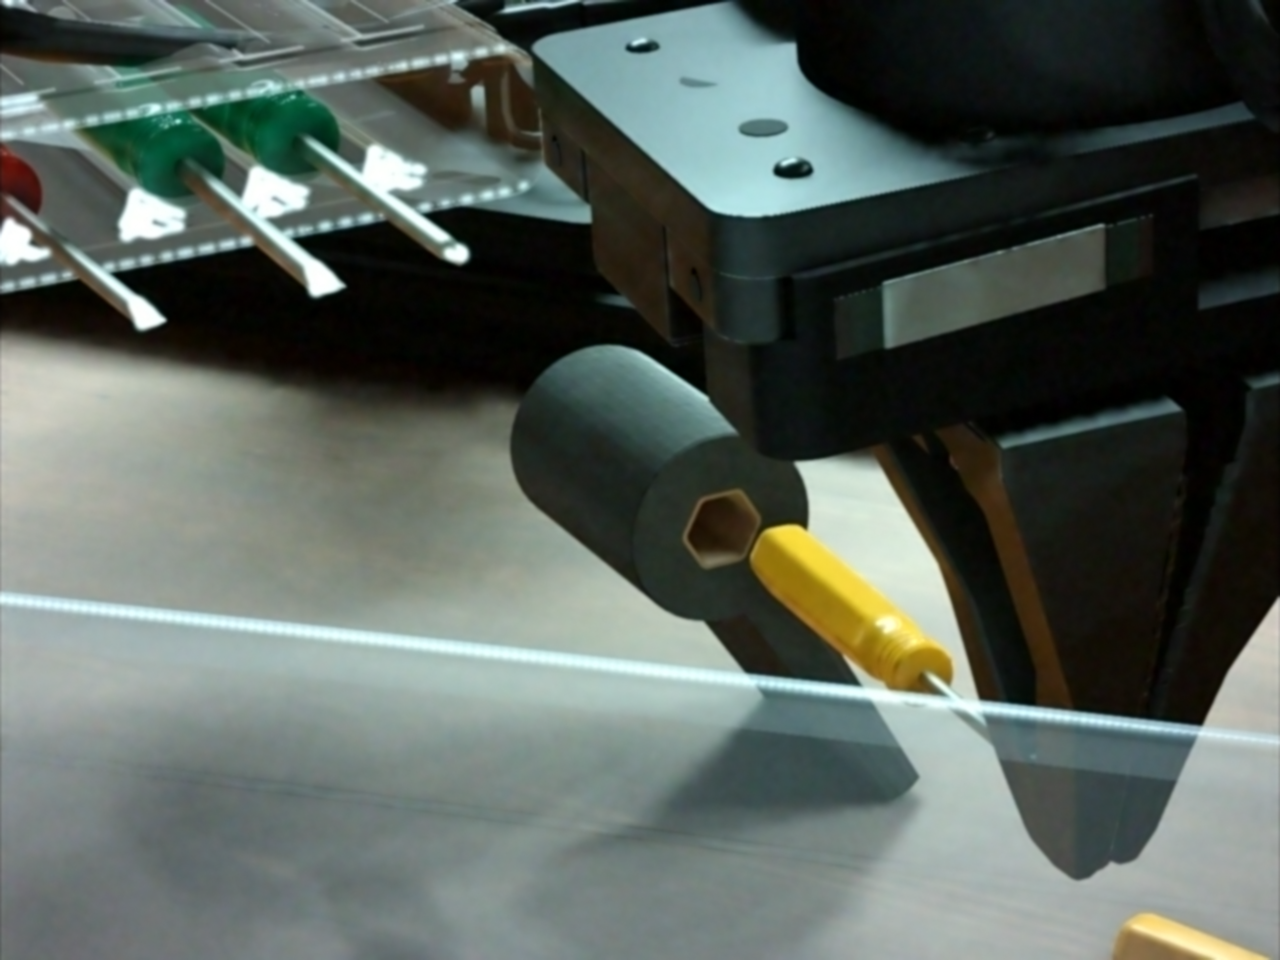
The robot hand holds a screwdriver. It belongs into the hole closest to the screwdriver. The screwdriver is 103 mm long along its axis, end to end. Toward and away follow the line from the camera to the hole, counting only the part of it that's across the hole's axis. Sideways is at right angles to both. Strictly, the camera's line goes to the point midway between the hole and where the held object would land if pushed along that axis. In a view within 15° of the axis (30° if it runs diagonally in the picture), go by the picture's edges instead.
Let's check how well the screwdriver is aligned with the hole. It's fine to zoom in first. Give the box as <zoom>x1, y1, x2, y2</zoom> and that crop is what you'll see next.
<zoom>630, 400, 960, 730</zoom>
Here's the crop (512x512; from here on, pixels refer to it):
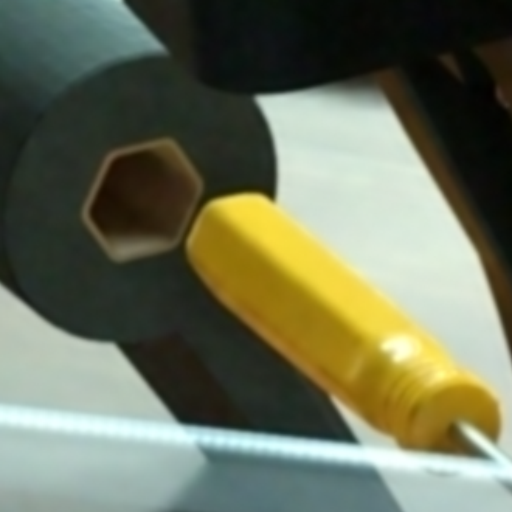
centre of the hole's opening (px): (143, 200)
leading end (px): (228, 236)
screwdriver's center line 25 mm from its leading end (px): (332, 324)
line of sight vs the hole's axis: 33°
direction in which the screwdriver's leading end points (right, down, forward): [-0.33, -0.29, 0.90]
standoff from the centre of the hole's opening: 1.74 cm
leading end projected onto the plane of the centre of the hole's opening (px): (143, 173)
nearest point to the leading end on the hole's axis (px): (227, 263)
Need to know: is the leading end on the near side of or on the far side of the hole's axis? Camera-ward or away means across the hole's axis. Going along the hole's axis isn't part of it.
near side
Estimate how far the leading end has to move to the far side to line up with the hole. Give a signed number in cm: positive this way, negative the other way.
0.17
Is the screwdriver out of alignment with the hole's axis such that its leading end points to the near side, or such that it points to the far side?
far side
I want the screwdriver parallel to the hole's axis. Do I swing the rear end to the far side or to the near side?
far side
